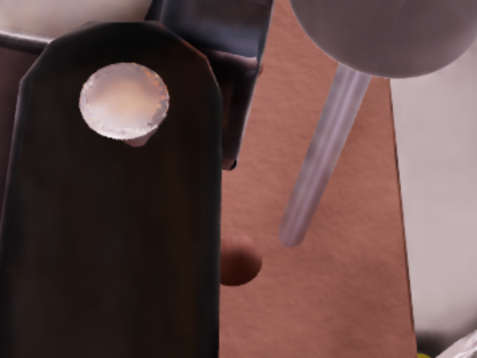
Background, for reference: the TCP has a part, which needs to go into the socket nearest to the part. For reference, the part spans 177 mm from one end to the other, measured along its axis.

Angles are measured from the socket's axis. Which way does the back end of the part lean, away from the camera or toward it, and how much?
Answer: Toward the camera, 13 degrees.

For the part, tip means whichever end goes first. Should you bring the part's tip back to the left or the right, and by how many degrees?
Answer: The right, 10°

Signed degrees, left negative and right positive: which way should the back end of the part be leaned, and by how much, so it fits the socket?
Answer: -10°

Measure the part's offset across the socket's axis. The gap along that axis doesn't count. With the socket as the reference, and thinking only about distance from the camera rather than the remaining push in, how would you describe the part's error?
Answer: Closer to the camera than the target

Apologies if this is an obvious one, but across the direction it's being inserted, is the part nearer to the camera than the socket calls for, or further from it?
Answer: nearer

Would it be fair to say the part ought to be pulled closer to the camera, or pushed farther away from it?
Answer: pushed

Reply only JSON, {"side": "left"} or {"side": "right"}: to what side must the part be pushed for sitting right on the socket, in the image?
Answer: {"side": "left"}
